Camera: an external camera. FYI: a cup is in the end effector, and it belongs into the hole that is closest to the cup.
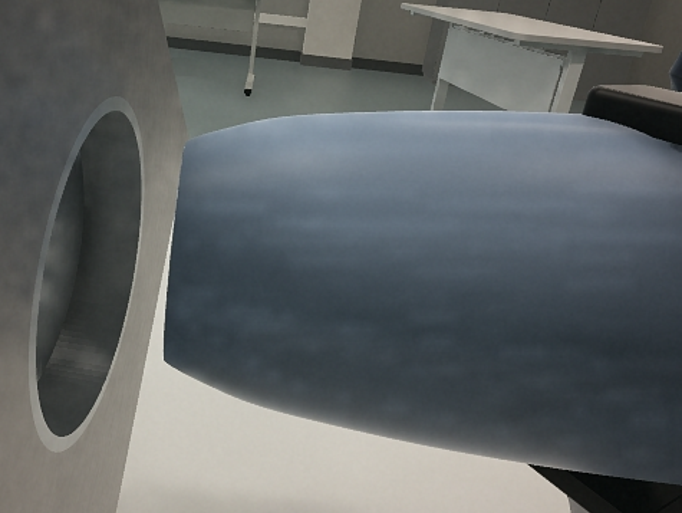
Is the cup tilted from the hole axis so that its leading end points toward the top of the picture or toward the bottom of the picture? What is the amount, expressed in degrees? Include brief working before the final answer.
Leading end at (175, 249)
50 mm back along its center line: (407, 272)
If it were straight, that would be at (413, 285)
The difference has a component of 12.7 px toward the top of the picture
At about 4.77 px/mm, that's 12.7 / 4.77 = 2.7 mm
Its rear end leans asin(2.7 / 50) = 3° that way, so its leading end points toward the bottom of the picture
Final answer: 3° down

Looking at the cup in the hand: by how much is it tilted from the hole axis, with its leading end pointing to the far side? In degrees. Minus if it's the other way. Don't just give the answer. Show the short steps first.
Leading end at (175, 249)
50 mm back along its center line: (407, 272)
If it were straight, that would be at (413, 285)
The difference has a component of 5.8 px to the far side
At about 1.01 px/mm, that's 5.8 / 1.01 = 5.7 mm
Its rear end leans asin(5.7 / 50) = 7° that way, so its leading end points to the near side
Final answer: -7

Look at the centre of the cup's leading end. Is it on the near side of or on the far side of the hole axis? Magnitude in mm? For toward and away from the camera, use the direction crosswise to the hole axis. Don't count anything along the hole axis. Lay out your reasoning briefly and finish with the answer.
Leading end at (175, 249), hole at (100, 270)
Gap along the axis ≈ 11.8 mm
Pushed straight in, it lands at (121, 241)
Its miss has a component of 15.7 px to the far side
Scale that way ≈ 1.23 px/mm
Offset = 15.7 / 1.23 = 12.8 mm
Final answer: 12.8 mm to the far side

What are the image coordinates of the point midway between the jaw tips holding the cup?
(521, 252)

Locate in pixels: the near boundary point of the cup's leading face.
(170, 245)

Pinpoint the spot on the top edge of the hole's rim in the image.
(126, 115)

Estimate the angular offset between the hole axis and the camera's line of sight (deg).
75

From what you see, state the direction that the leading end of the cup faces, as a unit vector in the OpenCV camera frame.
[-0.99, -0.10, -0.03]
